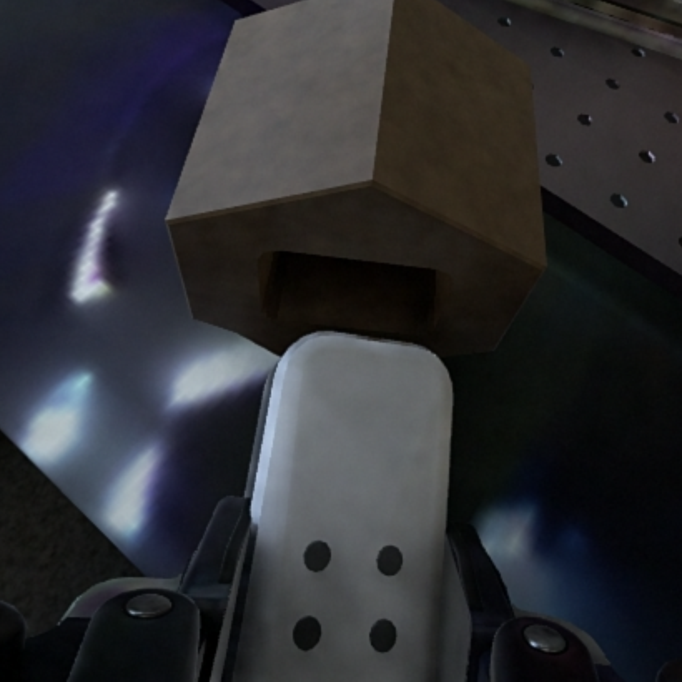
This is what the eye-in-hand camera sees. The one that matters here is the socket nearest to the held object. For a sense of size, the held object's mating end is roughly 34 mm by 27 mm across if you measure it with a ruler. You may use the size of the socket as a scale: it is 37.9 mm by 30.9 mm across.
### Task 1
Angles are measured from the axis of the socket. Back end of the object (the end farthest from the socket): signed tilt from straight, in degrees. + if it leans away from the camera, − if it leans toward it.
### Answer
11.5°
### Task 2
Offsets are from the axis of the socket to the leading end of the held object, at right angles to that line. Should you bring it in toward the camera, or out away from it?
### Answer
In toward the camera
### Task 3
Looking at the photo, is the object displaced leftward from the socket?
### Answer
No
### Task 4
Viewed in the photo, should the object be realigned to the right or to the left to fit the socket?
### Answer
Left
